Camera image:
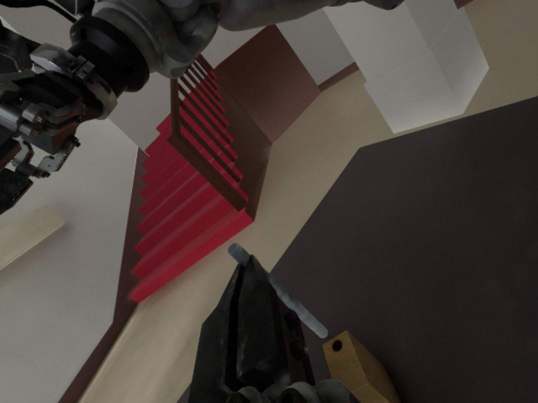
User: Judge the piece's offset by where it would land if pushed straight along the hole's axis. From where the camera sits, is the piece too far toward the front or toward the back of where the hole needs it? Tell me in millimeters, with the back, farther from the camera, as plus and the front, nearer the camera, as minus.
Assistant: -4.4 mm
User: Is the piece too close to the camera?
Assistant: Yes.
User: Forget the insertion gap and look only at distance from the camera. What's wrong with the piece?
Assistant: Too close to the camera.
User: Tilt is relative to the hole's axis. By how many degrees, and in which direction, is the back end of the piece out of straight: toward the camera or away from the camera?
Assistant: 11.4°, toward the camera
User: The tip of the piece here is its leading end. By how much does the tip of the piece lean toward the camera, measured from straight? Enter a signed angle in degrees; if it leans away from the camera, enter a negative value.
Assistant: -11.4°
